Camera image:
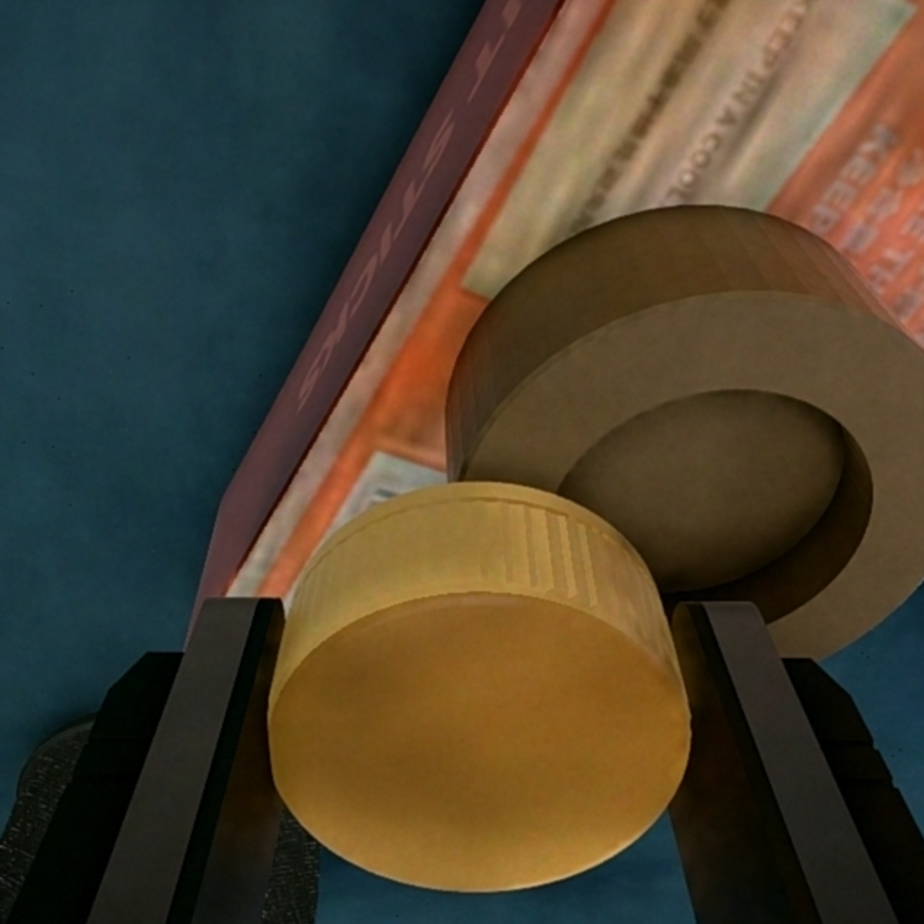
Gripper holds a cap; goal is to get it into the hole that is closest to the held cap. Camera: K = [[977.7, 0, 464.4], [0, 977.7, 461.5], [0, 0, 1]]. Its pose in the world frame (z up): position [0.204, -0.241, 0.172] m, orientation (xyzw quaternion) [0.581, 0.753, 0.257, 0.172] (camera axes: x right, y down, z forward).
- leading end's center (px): (475, 638)
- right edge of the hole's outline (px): (873, 493)
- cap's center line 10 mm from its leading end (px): (477, 706)
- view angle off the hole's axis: 43 degrees
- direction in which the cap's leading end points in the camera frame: [0.00, -0.50, 0.86]
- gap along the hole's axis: 22.1 mm
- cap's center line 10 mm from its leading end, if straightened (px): (480, 713)
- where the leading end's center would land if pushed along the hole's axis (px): (467, 509)
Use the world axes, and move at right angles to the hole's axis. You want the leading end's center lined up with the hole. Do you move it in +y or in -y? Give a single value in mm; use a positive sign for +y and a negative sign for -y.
+30.9
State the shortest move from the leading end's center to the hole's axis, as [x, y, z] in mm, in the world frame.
[-4.2, 30.9, 0.0]
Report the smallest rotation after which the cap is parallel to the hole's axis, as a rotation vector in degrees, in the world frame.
[-3, 5, 0]
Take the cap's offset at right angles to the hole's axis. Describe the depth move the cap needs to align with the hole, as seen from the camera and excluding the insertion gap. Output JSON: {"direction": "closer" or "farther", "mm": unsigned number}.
{"direction": "farther", "mm": 11.5}
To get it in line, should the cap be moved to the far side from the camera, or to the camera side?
To the far side from the camera, 11.5 mm.
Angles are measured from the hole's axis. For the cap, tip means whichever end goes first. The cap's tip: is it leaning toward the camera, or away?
away
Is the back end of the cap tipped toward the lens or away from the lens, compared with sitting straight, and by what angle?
Toward the lens, 6°
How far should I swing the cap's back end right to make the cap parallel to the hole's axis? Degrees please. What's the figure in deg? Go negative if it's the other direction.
+1
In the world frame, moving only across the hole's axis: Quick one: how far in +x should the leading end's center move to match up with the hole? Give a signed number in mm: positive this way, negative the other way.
-4.2
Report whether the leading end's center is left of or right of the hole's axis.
left
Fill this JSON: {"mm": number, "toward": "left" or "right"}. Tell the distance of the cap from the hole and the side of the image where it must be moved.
{"mm": 29.0, "toward": "right"}
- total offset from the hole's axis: 31.2 mm
